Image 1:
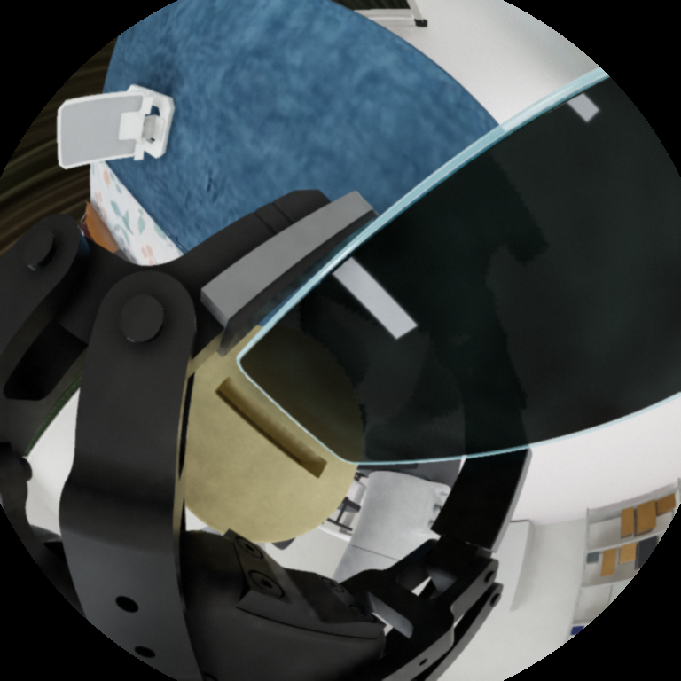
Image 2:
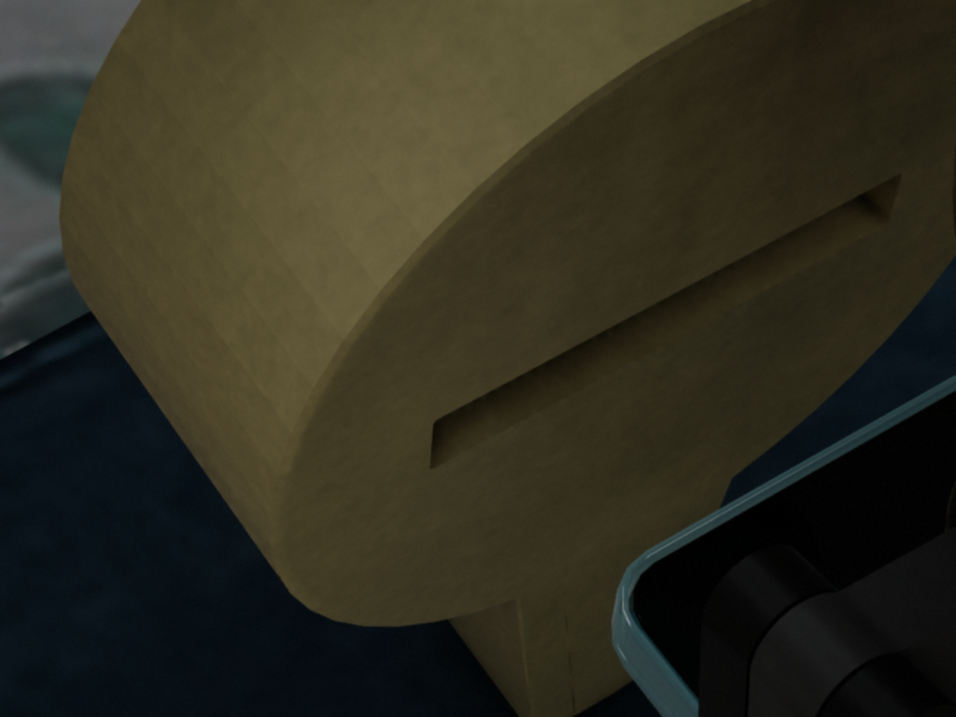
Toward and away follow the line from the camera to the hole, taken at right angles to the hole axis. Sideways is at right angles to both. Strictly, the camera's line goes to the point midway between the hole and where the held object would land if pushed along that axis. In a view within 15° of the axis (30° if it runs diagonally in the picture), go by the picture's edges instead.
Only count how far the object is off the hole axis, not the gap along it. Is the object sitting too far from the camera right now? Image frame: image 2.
Yes
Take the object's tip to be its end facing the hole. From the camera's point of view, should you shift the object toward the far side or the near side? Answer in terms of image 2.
The near side
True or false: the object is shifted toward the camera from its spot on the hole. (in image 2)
False
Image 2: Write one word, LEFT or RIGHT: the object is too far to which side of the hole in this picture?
RIGHT
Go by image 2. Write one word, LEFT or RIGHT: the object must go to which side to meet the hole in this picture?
LEFT
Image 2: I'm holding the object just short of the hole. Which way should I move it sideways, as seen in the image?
Left.
